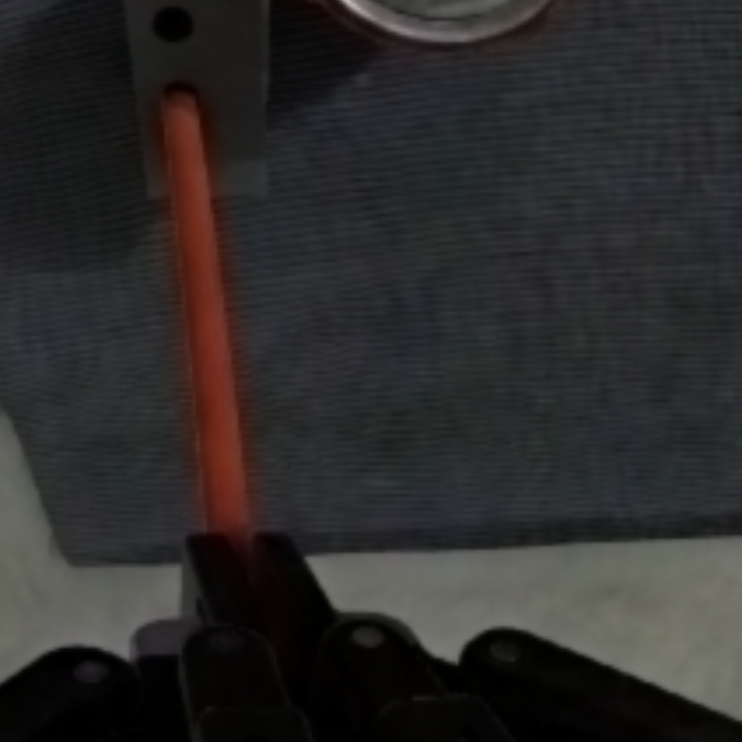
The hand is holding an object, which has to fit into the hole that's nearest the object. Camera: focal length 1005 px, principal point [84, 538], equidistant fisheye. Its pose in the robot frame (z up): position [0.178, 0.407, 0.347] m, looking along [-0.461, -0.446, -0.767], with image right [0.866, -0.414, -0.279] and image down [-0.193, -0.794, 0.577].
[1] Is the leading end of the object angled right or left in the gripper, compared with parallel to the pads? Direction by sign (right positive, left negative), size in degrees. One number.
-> 0
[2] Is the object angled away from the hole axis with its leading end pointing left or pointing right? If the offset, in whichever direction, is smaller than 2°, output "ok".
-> left
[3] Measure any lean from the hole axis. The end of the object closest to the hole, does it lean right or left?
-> It leans left.
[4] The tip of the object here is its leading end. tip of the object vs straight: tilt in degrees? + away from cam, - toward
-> -9°
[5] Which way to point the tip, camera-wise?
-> Away from the camera.
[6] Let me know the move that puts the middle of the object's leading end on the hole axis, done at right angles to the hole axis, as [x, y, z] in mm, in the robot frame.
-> [-1.7, -3.7, -1.7]
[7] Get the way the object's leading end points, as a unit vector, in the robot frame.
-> [-0.02, 0.58, -0.81]
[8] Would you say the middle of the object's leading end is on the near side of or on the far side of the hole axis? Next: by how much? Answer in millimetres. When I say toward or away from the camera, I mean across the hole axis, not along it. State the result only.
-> 4.4 mm to the near side
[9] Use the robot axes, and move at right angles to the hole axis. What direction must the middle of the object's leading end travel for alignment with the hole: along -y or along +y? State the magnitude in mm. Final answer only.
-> 3.7 mm -y
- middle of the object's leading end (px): [178, 101]
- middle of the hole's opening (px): [179, 98]
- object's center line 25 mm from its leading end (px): [188, 176]
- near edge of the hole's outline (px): [180, 81]
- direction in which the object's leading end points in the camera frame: [-0.03, -0.93, 0.37]
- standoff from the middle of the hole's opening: 7.9 mm
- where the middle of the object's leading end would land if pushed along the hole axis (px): [178, 83]
